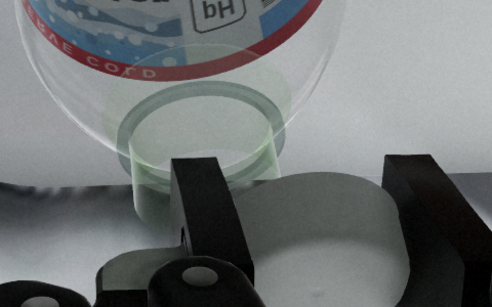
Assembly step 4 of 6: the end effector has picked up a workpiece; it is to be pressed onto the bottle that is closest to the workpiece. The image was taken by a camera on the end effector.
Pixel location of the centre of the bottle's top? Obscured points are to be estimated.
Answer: [200, 145]

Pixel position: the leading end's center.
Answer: [305, 230]

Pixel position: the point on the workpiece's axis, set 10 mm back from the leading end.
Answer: [315, 286]

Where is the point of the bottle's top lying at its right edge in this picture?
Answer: [286, 131]

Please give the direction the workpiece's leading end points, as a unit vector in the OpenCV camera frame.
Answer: [-0.03, -0.75, 0.66]

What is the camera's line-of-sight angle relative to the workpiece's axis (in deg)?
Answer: 55°

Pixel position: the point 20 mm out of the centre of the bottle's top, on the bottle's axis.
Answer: [213, 243]

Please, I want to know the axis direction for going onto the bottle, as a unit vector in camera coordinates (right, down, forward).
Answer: [-0.04, -0.75, 0.65]

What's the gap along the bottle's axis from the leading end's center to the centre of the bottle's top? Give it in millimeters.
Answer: 22.4 mm

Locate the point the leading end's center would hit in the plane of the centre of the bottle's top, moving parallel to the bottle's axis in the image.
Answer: [283, 118]

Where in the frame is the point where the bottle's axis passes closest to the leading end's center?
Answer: [215, 255]

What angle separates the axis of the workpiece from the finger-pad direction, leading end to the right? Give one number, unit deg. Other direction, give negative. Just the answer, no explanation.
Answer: 0

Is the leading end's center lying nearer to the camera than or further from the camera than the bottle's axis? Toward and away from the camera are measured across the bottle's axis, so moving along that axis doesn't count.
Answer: Nearer

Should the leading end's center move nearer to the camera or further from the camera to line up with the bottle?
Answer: Further

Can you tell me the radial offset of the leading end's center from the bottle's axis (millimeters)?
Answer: 14.3 mm
